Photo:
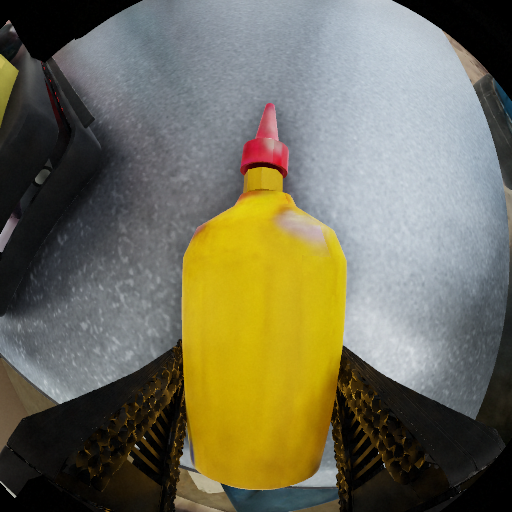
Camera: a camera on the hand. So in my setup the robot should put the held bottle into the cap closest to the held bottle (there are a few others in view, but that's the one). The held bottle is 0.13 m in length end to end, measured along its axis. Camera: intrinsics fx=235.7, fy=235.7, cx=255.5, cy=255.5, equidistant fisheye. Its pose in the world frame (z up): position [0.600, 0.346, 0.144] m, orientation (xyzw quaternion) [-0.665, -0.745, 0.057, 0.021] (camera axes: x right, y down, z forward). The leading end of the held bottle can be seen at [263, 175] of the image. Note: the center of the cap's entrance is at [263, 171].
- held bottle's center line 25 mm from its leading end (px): [261, 236]
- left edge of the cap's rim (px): [243, 169]
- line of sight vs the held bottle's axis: 64°
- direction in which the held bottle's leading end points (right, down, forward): [0.04, -0.99, 0.12]
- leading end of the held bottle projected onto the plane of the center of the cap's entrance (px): [264, 169]
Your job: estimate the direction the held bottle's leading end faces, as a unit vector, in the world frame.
[-1.00, -0.08, 0.00]
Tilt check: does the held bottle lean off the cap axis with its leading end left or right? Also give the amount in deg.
4° left
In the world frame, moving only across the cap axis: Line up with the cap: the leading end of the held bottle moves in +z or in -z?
-z
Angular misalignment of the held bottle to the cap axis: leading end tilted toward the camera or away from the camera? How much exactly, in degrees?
1° away
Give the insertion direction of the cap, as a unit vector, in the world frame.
[-1.00, 0.00, 0.01]
